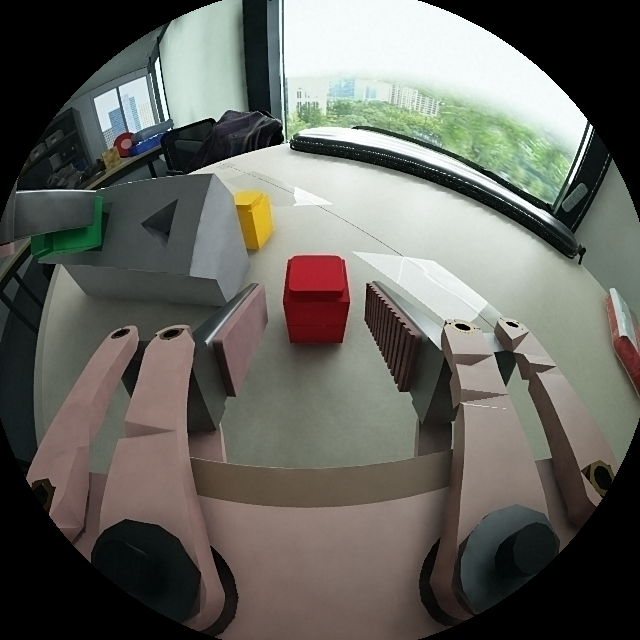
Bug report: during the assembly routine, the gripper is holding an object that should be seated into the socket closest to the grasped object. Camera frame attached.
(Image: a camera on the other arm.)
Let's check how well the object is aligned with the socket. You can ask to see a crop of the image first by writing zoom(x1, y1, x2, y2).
zoom(50, 170, 150, 270)
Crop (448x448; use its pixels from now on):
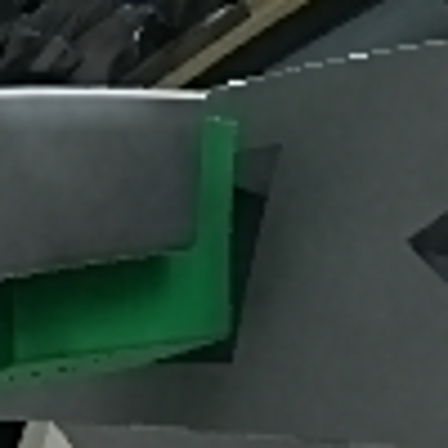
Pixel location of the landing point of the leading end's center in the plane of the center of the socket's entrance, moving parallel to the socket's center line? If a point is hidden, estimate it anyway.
(197, 254)
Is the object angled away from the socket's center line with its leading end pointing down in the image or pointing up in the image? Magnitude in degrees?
Up, 11°
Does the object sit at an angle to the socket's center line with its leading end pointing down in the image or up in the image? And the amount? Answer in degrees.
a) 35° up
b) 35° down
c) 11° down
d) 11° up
d
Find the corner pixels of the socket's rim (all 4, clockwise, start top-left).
(173, 164), (282, 142), (232, 364), (129, 364)
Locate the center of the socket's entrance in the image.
(198, 257)
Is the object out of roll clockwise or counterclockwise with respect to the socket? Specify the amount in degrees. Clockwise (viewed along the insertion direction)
Counterclockwise, 8°
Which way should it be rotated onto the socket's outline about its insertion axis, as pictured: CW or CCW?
CW
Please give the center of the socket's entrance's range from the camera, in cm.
18.8 cm
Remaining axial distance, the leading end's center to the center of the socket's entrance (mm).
4.9 mm
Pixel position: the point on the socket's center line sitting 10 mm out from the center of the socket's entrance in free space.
(151, 245)
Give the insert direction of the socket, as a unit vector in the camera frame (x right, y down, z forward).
[-0.03, -0.11, 0.99]
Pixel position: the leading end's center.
(175, 249)
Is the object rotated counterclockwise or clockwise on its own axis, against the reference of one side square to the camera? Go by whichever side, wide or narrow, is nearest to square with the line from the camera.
Counterclockwise
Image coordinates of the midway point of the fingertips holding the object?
(111, 189)
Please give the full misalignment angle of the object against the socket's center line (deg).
11°
